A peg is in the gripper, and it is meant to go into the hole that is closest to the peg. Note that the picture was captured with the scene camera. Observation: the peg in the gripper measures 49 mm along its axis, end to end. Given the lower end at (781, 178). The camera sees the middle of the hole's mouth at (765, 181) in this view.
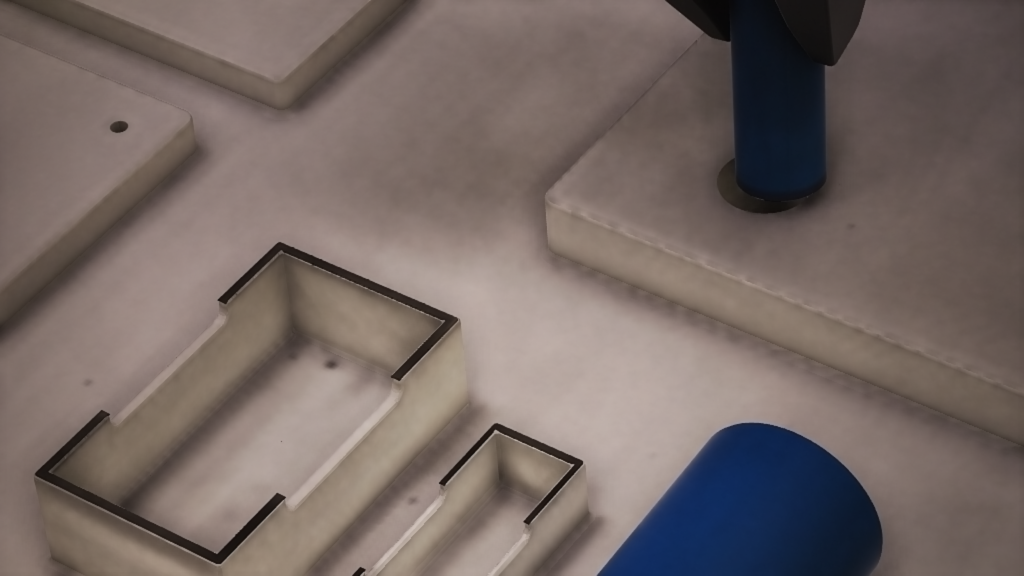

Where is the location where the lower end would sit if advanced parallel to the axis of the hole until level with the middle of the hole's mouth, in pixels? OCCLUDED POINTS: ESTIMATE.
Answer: (781, 187)
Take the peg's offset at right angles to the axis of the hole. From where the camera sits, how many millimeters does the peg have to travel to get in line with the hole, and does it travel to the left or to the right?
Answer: 3 mm, to the left
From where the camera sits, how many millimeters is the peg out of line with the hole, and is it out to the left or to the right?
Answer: 3 mm, to the right
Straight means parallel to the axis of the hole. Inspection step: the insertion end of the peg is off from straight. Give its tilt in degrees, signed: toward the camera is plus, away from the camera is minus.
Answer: 8°
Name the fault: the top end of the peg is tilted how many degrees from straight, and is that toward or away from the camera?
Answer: 8 degrees away from the camera
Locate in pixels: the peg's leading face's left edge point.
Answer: (735, 179)
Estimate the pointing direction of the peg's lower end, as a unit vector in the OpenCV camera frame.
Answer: [0.07, 0.82, 0.56]
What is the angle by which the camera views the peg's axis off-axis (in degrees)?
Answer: 57 degrees
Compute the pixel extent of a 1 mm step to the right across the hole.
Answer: 5.7
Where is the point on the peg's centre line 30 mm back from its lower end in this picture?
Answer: (777, 30)
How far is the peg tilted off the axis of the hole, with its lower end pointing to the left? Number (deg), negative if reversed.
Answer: -1
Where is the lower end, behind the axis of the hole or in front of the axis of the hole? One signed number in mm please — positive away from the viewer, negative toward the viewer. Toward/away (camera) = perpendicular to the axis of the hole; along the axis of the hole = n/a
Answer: -2
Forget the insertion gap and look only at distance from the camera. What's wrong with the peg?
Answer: Too close to the camera.
